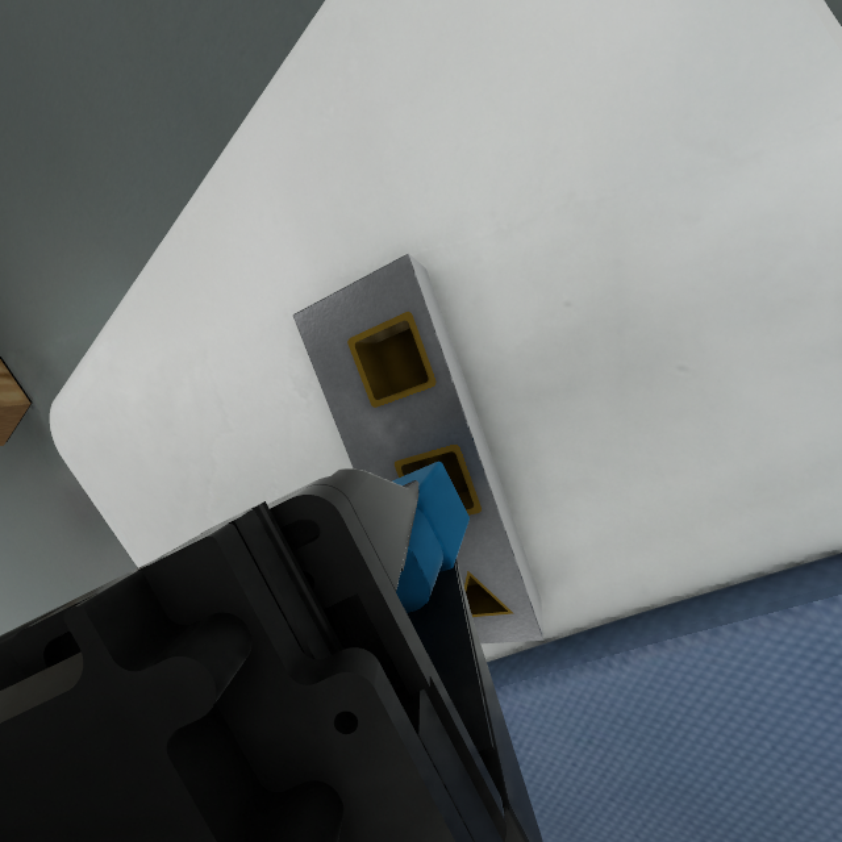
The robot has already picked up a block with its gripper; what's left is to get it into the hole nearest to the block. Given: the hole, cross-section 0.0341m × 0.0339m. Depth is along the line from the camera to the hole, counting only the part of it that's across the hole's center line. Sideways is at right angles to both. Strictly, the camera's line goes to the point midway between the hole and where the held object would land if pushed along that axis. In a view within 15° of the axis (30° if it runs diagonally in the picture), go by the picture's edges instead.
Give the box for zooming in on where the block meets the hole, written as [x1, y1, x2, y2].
[330, 400, 480, 550]
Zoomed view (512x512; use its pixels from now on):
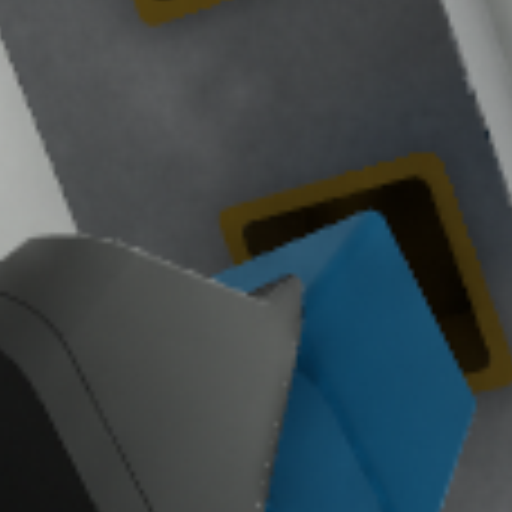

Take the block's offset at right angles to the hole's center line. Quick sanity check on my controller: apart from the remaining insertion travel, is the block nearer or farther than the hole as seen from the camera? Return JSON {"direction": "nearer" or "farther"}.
{"direction": "nearer"}

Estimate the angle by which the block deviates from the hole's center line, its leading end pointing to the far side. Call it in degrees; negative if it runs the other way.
1

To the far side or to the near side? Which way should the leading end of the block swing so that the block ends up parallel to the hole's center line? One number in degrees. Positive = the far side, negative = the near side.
-1

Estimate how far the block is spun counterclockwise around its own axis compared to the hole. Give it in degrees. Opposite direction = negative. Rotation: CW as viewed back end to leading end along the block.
7

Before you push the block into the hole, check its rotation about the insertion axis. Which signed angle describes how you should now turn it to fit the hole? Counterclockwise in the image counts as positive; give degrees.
-7°
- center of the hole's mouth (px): [363, 295]
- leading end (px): [331, 346]
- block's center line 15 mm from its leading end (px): [301, 393]
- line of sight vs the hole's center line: 27°
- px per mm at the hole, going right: 6.1
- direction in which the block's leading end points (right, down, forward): [0.29, -0.19, 0.94]
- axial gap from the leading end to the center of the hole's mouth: 23.5 mm
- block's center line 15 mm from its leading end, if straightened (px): [300, 396]
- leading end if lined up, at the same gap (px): [324, 359]
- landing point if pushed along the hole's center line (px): [370, 283]
